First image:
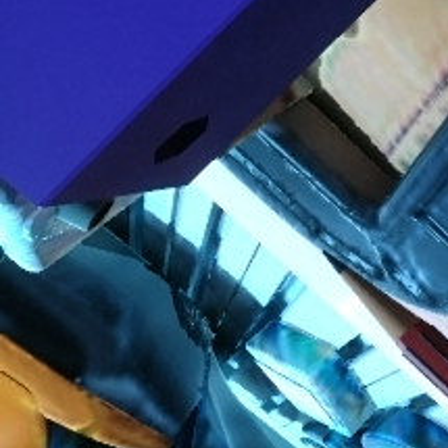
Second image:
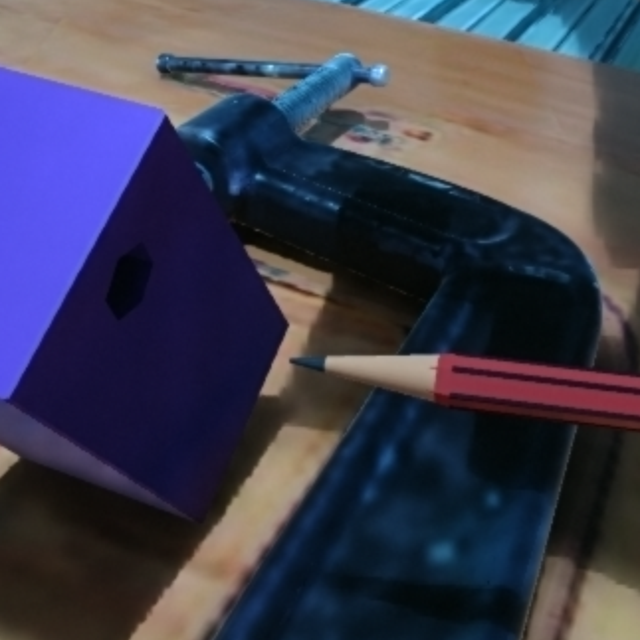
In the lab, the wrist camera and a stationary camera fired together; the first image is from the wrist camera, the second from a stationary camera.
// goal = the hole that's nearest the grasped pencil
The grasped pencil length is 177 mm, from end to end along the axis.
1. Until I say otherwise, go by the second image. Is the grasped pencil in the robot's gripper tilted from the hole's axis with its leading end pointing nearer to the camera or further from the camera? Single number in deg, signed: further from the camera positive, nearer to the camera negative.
-5

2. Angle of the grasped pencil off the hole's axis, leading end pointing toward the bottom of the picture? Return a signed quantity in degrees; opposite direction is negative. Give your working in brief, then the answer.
Leading end at (289, 360)
30 mm back along its center line: (512, 387)
If it were straight, that would be at (503, 428)
The difference has a component of 42.3 px toward the top of the picture
At about 7.85 px/mm, that's 42.3 / 7.85 = 5.4 mm
Its back end leans asin(5.4 / 30) = 10° that way, so its leading end points toward the bottom of the picture
Answer: 10

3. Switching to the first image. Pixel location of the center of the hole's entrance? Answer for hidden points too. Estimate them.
(181, 140)

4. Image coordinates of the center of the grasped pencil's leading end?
(323, 251)

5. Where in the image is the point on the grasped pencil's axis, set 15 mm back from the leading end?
(387, 311)

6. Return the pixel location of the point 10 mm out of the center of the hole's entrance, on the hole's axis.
(233, 186)

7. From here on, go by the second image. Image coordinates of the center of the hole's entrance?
(130, 281)

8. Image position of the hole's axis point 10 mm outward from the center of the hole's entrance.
(192, 300)

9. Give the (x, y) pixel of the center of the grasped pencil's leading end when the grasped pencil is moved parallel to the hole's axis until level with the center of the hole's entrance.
(121, 306)

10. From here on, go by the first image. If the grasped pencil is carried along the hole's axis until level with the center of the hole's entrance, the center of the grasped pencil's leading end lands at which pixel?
(196, 135)
